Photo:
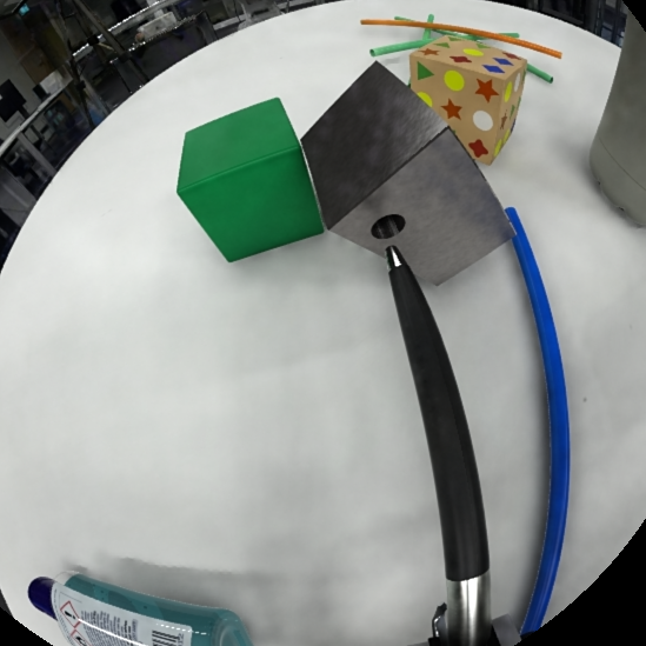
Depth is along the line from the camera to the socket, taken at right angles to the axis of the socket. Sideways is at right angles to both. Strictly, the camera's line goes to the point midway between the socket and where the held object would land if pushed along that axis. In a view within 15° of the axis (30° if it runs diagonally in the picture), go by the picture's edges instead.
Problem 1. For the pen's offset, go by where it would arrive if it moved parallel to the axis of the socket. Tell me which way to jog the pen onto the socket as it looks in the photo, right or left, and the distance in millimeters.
Right, 1.7 millimeters
